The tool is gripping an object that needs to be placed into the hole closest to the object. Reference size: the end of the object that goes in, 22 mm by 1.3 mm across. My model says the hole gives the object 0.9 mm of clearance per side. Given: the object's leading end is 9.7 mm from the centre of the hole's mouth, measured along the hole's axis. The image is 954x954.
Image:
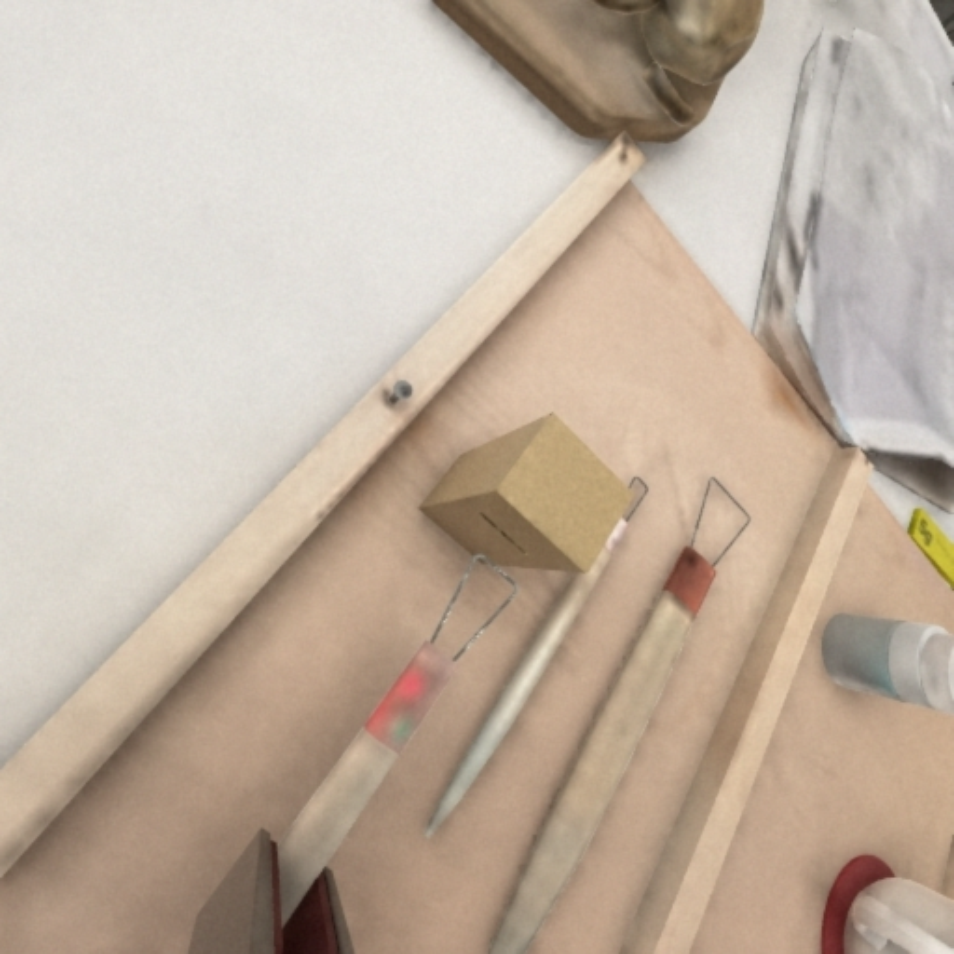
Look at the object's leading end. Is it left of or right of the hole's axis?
Right
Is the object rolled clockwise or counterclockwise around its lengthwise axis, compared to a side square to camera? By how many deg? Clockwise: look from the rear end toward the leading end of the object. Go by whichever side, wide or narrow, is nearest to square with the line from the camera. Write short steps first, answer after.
Across its leading end, its midline runs from (479, 551) to (519, 586)
Square to the camera, that would run from (477, 552) to (523, 585)
So it's rolled about 23° clockwise
=> Clockwise, 23°
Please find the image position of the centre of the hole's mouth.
(503, 534)
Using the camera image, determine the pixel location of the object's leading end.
(499, 569)
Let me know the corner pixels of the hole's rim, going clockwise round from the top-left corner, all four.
(478, 513), (481, 512), (528, 554), (524, 554)
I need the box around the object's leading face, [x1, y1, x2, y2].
[479, 551, 520, 586]
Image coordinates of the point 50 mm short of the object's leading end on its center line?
(414, 691)
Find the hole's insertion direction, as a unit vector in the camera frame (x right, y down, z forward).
[0.57, -0.74, 0.36]
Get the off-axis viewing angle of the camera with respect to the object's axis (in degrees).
77°
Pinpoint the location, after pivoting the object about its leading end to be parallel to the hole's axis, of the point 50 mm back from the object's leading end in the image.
(415, 692)
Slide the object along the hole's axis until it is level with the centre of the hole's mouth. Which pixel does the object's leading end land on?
(514, 547)
